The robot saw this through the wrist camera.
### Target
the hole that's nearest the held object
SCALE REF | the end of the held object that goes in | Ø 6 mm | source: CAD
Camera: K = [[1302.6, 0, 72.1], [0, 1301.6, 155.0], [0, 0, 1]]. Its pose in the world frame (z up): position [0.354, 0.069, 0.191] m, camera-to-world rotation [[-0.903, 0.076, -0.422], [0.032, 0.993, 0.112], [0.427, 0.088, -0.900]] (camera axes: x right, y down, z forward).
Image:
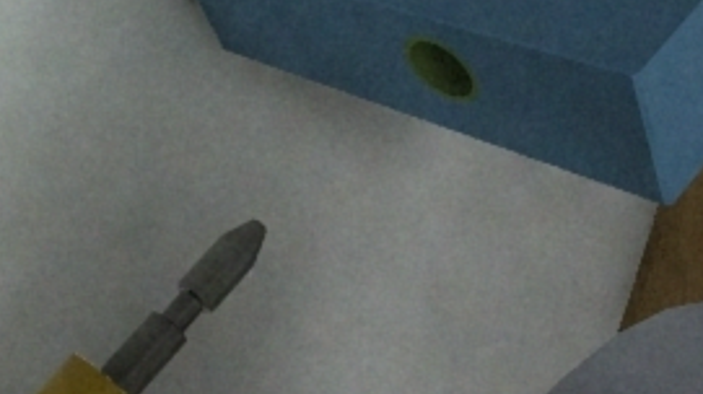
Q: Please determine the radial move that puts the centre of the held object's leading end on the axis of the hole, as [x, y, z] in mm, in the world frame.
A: [-0.1, 0.1, 6.8]
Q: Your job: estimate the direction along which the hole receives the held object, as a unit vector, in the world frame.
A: [-0.78, -0.63, 0.00]
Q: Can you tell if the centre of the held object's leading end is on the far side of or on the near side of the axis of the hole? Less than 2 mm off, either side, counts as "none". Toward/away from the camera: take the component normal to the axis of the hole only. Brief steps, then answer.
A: Leading end at [260, 224], hole at [440, 69]
Gap along the axis ≈ 31.5 mm
Pushed straight in, it lands at [406, 67]
Its miss has a component of 20.4 px to the far side
Scale that way ≈ 3.53 px/mm
Offset = 20.4 / 3.53 = 5.8 mm
So: far side
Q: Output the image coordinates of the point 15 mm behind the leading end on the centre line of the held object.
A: [186, 306]
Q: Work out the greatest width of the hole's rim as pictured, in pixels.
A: 75 px
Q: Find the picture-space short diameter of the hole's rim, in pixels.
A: 36 px
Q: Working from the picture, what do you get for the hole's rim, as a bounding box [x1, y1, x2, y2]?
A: [410, 41, 471, 97]
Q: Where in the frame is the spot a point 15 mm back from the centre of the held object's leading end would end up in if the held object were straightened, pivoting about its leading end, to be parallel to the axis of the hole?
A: [185, 304]
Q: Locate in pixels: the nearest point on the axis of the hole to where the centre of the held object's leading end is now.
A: [290, 232]
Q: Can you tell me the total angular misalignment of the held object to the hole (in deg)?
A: 4°
